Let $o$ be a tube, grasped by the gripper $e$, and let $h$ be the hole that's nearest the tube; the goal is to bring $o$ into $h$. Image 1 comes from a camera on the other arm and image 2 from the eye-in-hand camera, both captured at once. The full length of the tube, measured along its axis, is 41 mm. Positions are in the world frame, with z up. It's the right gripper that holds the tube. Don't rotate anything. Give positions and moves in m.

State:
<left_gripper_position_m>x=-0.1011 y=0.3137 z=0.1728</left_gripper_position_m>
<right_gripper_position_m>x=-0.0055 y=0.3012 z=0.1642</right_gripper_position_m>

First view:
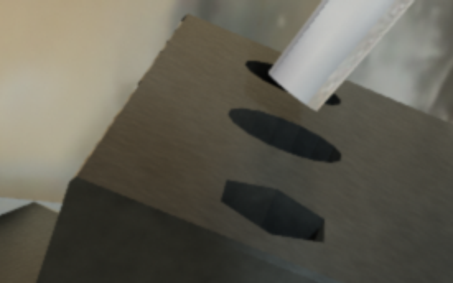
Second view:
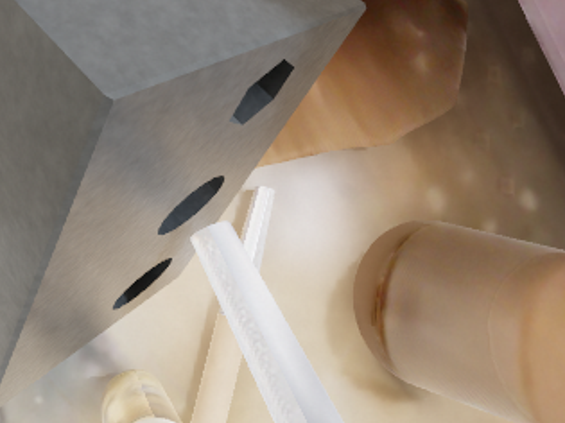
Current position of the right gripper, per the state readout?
x=-0.0055 y=0.3012 z=0.1642
